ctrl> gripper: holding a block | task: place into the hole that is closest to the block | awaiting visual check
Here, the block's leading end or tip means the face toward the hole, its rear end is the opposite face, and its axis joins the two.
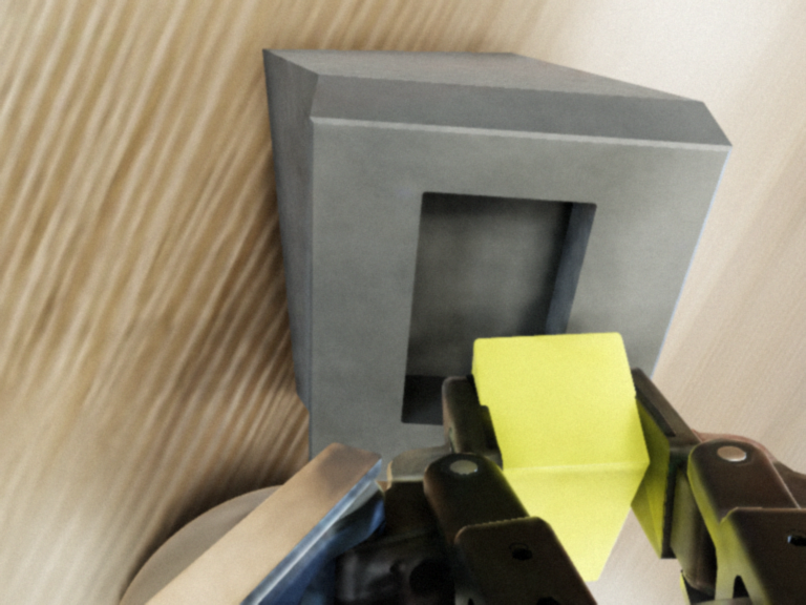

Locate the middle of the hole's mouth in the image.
(488, 324)

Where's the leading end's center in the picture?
(532, 411)

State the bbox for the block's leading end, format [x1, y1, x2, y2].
[463, 329, 620, 474]

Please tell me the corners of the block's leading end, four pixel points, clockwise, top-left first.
(473, 337), (620, 329), (578, 468), (463, 474)

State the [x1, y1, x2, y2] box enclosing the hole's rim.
[399, 191, 597, 431]

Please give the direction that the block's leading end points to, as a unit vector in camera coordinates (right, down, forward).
[-0.04, -0.78, 0.62]

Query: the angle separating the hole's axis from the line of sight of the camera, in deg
40 degrees

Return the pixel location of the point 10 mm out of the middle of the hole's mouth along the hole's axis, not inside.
(491, 354)

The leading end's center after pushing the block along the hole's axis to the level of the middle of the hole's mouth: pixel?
(528, 384)

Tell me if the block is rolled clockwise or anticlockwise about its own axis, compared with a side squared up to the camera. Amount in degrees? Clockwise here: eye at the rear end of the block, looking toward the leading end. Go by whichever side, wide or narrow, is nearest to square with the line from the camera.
Clockwise, 10 degrees

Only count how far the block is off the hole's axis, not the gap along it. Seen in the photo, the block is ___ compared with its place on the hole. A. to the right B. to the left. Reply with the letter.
A

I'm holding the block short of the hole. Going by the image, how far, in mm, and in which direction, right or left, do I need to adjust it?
7.0 mm, left

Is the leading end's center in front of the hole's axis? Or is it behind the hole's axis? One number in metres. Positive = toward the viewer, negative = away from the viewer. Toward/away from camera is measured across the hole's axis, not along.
-0.0195

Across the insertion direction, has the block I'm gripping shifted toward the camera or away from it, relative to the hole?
It has shifted away from the camera.

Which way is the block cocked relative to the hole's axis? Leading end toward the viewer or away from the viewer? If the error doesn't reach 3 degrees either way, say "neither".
Toward

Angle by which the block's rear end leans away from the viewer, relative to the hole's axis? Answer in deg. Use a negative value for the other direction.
14

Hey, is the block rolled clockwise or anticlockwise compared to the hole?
Anticlockwise
